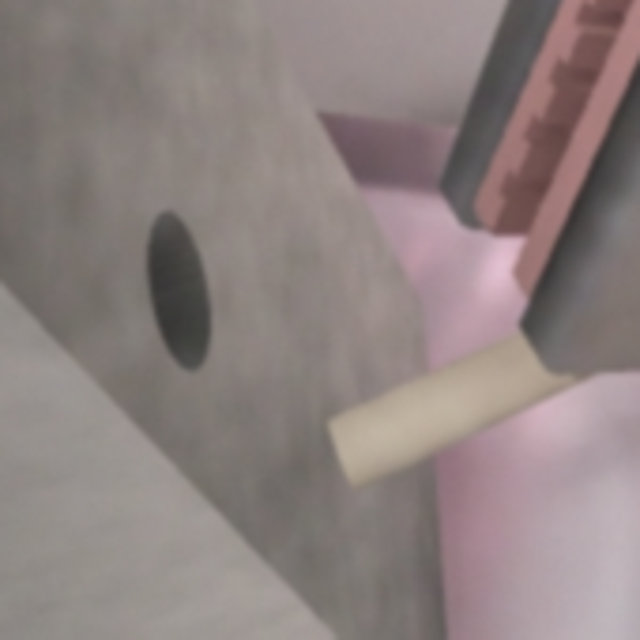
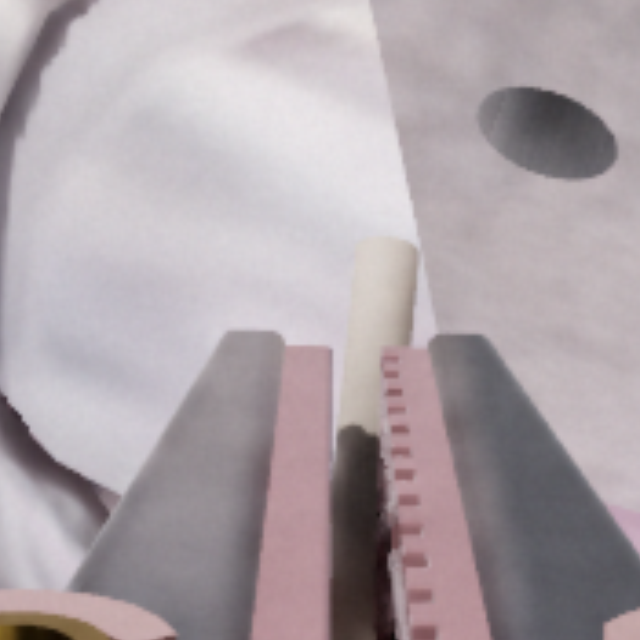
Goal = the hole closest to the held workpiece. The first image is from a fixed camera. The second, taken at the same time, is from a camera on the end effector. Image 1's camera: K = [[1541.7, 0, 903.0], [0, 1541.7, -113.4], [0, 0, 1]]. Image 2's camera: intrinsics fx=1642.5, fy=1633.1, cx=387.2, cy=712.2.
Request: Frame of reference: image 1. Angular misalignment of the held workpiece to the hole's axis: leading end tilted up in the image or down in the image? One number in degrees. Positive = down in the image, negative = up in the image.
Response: 10
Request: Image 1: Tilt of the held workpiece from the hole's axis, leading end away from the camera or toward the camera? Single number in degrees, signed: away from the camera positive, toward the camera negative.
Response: -10
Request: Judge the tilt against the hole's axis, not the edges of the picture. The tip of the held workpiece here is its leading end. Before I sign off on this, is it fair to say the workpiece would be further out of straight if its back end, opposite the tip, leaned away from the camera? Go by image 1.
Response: Yes
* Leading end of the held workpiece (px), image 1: [342, 456]
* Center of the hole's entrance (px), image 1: [180, 290]
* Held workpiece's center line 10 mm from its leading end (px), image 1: [495, 383]
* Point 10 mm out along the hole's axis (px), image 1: [341, 248]
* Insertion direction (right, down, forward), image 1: [-0.96, 0.23, -0.15]
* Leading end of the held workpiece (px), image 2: [387, 252]
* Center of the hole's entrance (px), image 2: [546, 135]
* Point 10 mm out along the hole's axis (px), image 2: [500, 259]
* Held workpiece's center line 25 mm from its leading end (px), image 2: [355, 576]
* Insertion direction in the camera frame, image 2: [0.33, -0.92, 0.21]
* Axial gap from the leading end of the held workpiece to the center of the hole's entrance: 7.5 mm
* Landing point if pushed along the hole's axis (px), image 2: [420, 165]
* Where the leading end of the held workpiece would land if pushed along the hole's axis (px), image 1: [219, 490]
